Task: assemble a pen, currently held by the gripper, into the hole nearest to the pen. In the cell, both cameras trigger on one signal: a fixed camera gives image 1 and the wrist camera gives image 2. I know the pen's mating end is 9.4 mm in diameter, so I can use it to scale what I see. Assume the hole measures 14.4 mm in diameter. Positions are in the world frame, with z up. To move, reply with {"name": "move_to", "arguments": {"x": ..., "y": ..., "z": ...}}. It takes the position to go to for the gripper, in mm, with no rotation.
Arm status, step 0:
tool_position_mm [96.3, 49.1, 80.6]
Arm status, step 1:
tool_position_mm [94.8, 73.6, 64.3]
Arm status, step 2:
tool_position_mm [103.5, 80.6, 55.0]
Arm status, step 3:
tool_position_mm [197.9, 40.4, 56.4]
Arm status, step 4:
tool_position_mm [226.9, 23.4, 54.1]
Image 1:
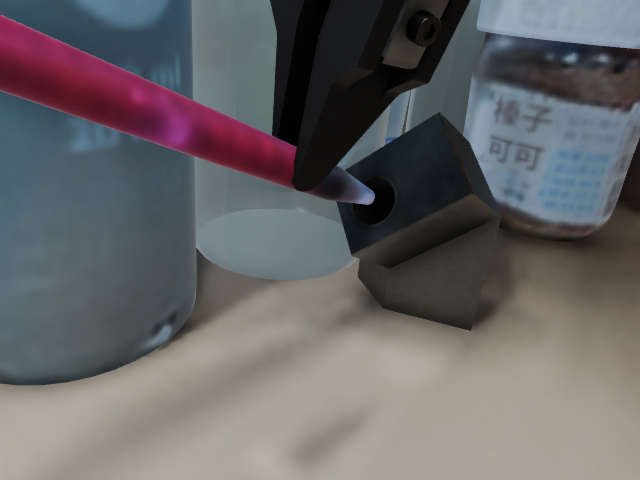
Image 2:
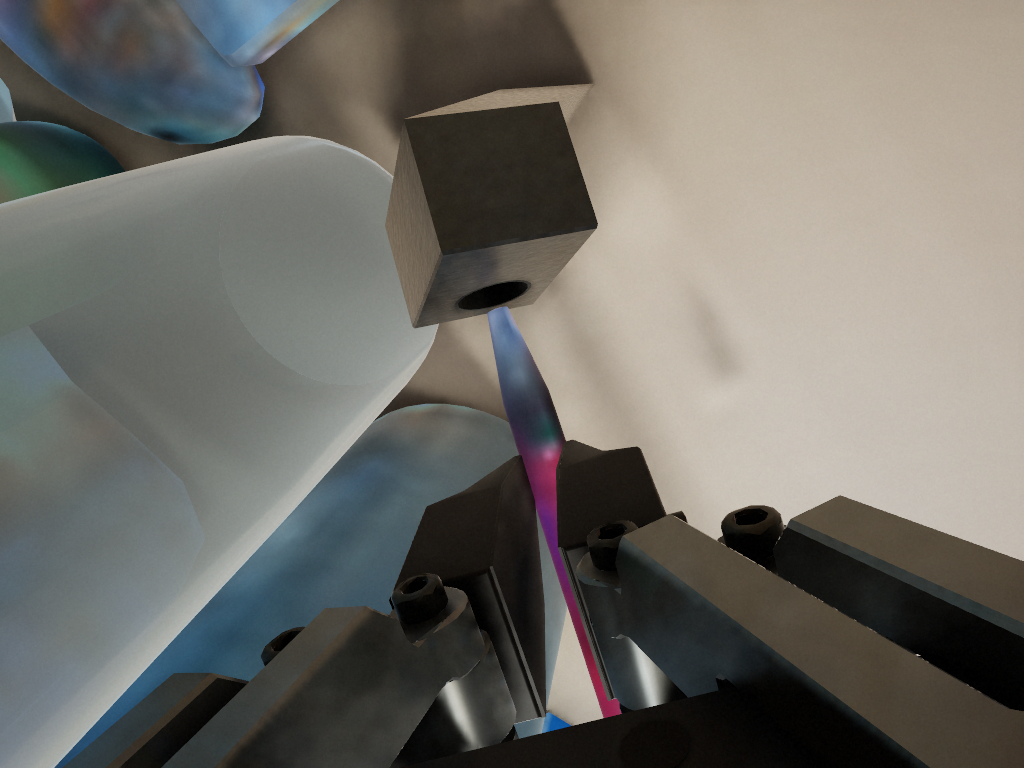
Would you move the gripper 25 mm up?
{"name": "move_to", "arguments": {"x": 226.9, "y": 23.4, "z": 79.1}}
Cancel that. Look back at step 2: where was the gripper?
[103.5, 80.6, 55.0]
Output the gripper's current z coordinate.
54.1 mm
